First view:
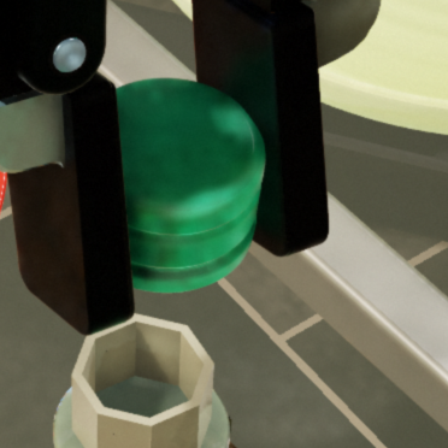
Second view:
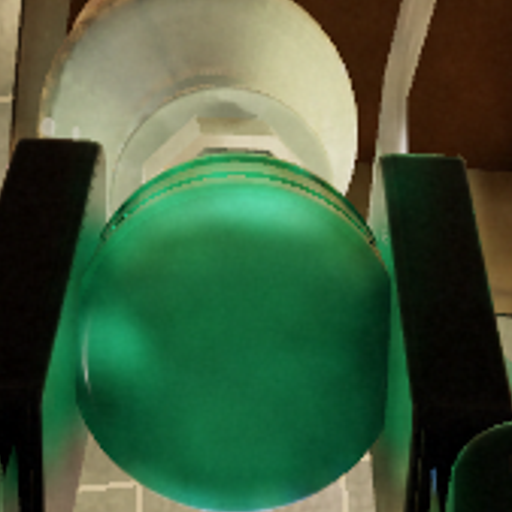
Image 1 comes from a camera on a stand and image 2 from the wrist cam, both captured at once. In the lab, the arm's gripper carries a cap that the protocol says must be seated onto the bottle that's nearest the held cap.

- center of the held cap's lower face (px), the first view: (160, 224)
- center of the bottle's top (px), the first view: (142, 368)
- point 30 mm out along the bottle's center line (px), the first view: (145, 235)
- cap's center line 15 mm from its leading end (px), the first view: (170, 149)
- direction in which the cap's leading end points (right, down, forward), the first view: [-0.03, 0.58, 0.81]
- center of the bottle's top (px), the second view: (233, 224)
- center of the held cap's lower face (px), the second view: (236, 299)
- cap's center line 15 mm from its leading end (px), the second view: (236, 349)
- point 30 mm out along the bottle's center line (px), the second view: (259, 297)
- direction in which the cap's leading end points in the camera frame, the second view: [-0.02, -0.08, 1.00]
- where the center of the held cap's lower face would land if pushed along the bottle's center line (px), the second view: (213, 222)
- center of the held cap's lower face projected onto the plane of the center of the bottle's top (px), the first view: (156, 364)

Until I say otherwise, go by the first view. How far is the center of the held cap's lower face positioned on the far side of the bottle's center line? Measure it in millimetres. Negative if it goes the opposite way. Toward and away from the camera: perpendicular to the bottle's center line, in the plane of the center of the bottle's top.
+0.9

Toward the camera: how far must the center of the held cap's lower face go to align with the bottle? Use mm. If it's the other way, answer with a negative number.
+0.9

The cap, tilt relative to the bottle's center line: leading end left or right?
left

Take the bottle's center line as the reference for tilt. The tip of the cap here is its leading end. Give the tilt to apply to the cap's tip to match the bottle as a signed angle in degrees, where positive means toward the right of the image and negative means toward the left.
+4°

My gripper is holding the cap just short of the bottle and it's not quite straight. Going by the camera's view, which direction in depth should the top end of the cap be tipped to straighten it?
Toward the camera

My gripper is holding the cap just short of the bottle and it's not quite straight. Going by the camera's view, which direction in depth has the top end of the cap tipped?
Away from the camera

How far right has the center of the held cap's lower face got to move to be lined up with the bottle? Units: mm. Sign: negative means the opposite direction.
-2.0

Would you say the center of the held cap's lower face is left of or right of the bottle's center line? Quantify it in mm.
right, 2.0 mm
